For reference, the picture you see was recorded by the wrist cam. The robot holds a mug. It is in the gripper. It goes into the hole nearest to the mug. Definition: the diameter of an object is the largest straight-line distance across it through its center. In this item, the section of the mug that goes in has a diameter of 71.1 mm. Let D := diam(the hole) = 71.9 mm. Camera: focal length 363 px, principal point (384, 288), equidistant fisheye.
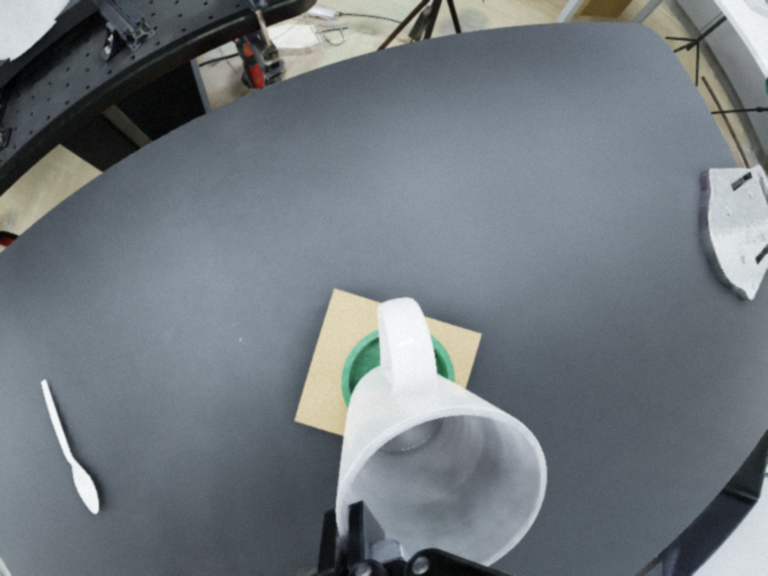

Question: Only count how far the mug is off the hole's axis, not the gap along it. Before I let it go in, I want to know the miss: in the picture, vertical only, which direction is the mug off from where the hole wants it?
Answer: Down
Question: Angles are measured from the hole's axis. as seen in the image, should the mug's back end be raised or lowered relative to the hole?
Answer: it should be raised.
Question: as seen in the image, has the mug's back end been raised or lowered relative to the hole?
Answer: it's been lowered.
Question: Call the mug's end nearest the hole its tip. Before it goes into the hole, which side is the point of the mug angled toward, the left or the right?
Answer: It's angled toward the left.
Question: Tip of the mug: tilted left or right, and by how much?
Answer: Left by 2°
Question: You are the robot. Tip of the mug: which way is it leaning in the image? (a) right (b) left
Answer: b
